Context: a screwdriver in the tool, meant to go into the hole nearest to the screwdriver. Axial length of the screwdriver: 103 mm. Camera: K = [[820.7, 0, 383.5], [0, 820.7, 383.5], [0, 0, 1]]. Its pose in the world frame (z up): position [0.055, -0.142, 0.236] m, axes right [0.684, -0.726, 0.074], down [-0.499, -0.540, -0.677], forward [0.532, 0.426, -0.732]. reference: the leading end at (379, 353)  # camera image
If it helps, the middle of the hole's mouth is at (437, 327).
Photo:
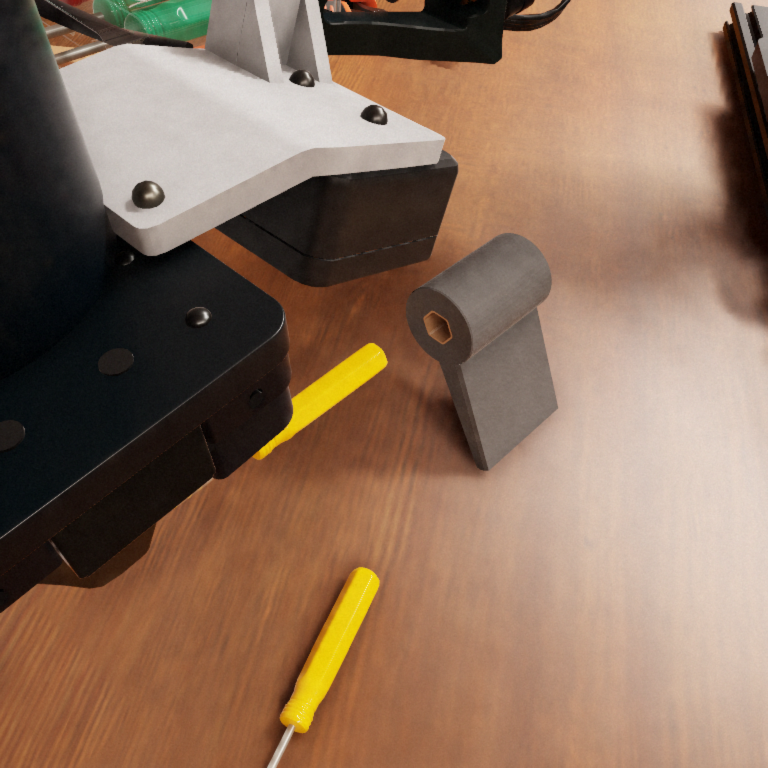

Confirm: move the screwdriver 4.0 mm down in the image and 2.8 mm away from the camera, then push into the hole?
Yes. It's already straight, so go ahead.
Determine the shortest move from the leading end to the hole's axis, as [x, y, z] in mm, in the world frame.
[0.0, -1.9, -4.5]
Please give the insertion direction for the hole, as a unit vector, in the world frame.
[1.00, 0.00, 0.00]
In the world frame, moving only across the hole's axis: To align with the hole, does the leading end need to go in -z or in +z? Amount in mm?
-z, 4.5 mm
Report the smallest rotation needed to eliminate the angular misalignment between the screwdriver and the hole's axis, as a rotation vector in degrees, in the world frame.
[0, 1, 0]
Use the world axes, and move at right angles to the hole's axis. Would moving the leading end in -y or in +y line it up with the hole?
-y
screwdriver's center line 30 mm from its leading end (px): (309, 404)
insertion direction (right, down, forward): [0.68, -0.50, 0.53]
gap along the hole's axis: 26.5 mm
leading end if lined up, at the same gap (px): (382, 366)
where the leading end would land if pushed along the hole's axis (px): (435, 314)
